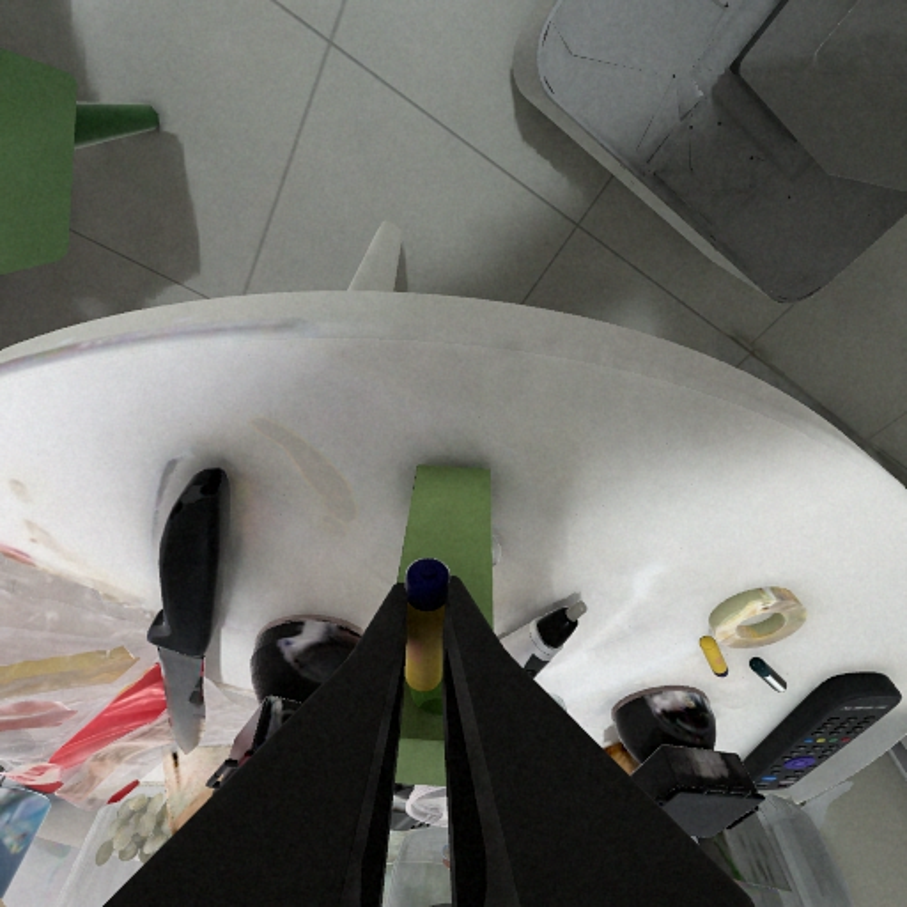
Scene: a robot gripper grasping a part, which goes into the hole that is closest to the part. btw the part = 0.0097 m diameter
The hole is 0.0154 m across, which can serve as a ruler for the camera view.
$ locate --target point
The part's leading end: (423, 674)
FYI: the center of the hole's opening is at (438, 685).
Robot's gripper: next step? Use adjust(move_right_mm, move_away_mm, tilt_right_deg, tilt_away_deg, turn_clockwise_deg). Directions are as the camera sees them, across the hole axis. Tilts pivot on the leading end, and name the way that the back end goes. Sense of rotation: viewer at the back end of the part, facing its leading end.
adjust(4.1, -0.8, -1, -3, 0)
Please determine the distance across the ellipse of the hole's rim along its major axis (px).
58
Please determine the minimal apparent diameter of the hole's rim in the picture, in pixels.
57
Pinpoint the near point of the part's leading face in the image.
(423, 692)
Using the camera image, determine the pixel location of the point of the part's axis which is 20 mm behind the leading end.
(425, 630)
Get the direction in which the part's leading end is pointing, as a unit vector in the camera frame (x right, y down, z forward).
[-0.06, 0.81, 0.58]
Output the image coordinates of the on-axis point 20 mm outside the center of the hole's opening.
(440, 645)
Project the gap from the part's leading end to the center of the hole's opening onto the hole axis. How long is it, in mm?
4.1 mm
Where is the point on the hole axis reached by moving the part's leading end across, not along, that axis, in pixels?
(439, 677)
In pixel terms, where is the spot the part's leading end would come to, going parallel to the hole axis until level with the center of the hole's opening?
(423, 682)
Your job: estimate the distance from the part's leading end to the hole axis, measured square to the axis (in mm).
4.2
